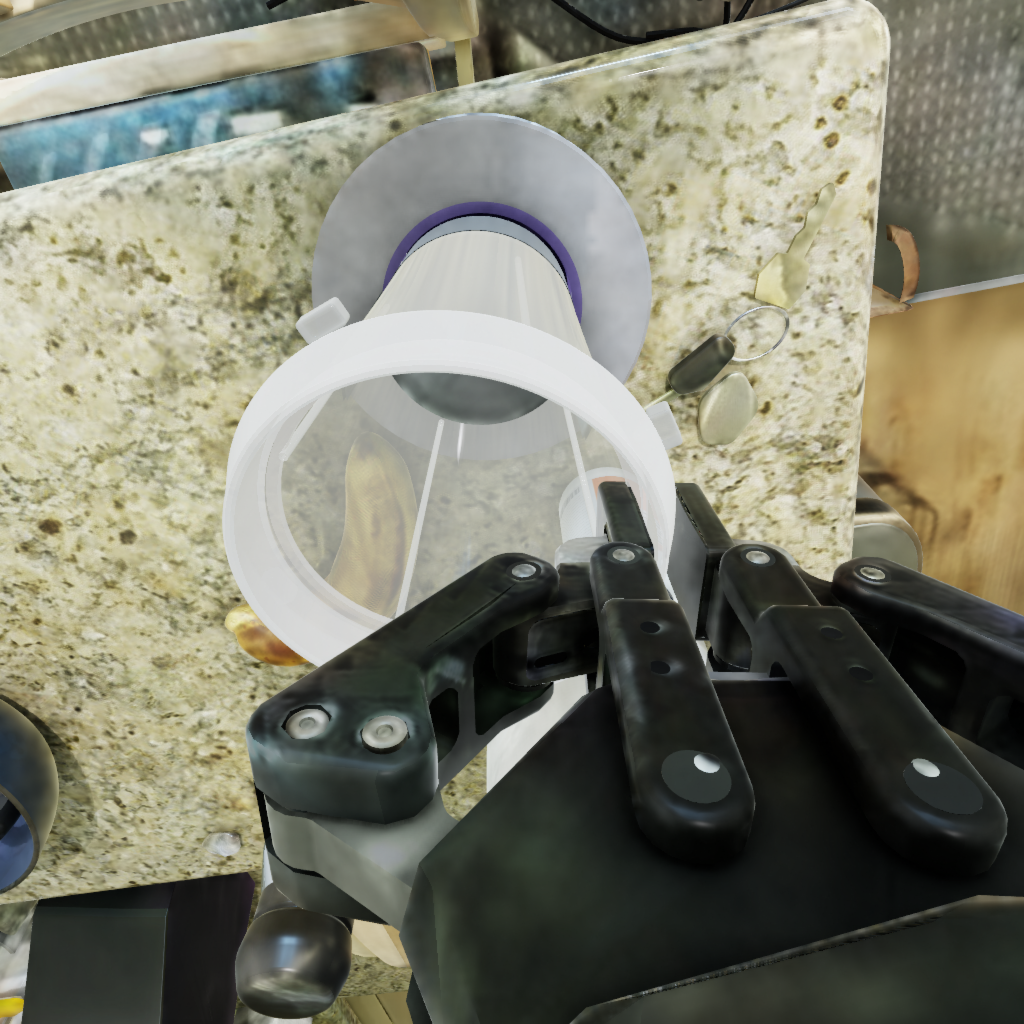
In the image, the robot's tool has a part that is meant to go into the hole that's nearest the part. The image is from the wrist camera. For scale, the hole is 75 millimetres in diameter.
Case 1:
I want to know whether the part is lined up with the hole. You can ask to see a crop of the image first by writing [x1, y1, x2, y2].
[150, 100, 730, 680]
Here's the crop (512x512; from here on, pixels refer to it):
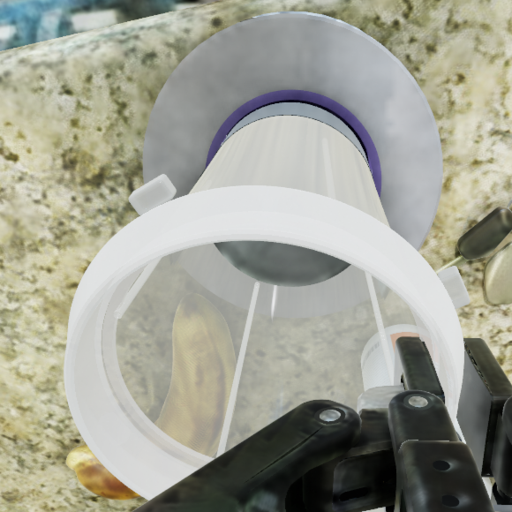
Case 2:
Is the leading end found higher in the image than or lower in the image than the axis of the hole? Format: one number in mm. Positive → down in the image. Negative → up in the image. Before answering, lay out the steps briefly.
Leading end at (292, 182), hole at (293, 185)
Gap along the axis ≈ 6.2 mm
Pushed straight in, it lands at (293, 178)
Its miss has a component of 6.6 px up in the image
Scale that way ≈ 2.14 px/mm
Offset = 6.6 / 2.14 = 3.1 mm
Answer: -3.1
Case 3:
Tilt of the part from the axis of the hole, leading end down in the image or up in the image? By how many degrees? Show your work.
Leading end at (292, 182)
50 mm back along its center line: (287, 228)
If it were straight, that would be at (289, 216)
The difference has a component of 11.9 px down in the image
At about 2.48 px/mm, that's 11.9 / 2.48 = 4.8 mm
Its tail end leans asin(4.8 / 50) = 6° that way, so its leading end points up in the image
Answer: up, 6 degrees
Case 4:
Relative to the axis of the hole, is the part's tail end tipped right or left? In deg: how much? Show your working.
Leading end at (292, 182)
50 mm back along its center line: (287, 228)
If it were straight, that would be at (289, 216)
The difference has a component of 3.0 px left
At about 2.54 px/mm, that's 3.0 / 2.54 = 1.2 mm
Its tail end leans asin(1.2 / 50) = 1° that way, so its leading end points right
Answer: left, 1 degree
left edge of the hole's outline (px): (214, 185)
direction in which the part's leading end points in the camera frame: [0.01, -0.60, 0.80]
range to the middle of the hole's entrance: 30.0 cm
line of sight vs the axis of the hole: 15 degrees
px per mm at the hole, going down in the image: 2.1
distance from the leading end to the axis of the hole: 3.1 mm
